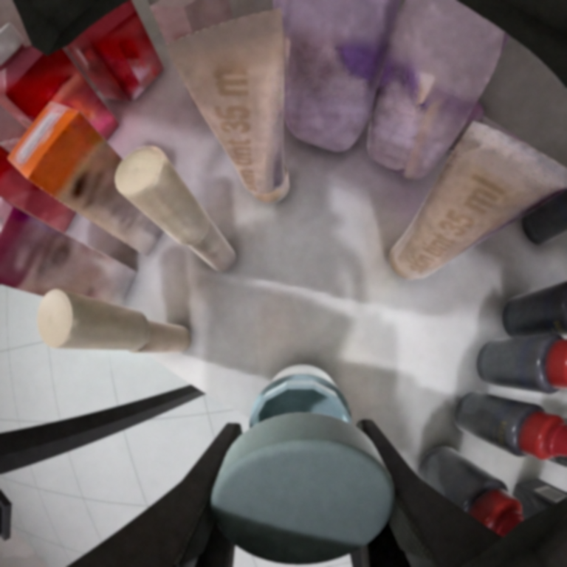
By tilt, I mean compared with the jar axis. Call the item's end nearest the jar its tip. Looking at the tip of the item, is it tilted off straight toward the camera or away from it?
Toward
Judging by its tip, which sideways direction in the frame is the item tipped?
Left
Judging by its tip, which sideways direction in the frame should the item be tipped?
Right
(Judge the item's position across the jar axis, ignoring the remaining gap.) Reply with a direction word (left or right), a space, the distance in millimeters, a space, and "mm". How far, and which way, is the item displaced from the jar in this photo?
right 1.0 mm
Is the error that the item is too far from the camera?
Yes
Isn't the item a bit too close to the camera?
No
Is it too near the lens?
No
